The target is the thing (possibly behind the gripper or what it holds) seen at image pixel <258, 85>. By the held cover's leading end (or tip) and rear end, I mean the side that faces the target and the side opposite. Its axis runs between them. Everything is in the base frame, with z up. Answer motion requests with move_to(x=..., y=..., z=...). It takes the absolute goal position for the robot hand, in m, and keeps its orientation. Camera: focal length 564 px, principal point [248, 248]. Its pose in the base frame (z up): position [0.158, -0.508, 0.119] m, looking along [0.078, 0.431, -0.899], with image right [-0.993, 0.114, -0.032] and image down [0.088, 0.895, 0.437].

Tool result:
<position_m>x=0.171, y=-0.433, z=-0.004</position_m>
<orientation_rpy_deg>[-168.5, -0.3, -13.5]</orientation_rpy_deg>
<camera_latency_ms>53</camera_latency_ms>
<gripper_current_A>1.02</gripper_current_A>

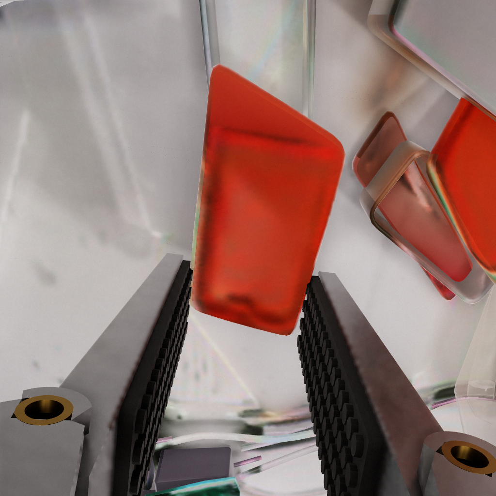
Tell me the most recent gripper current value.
1.02 A

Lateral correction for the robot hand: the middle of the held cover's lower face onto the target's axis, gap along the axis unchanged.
move_to(x=0.169, y=-0.461, z=-0.004)
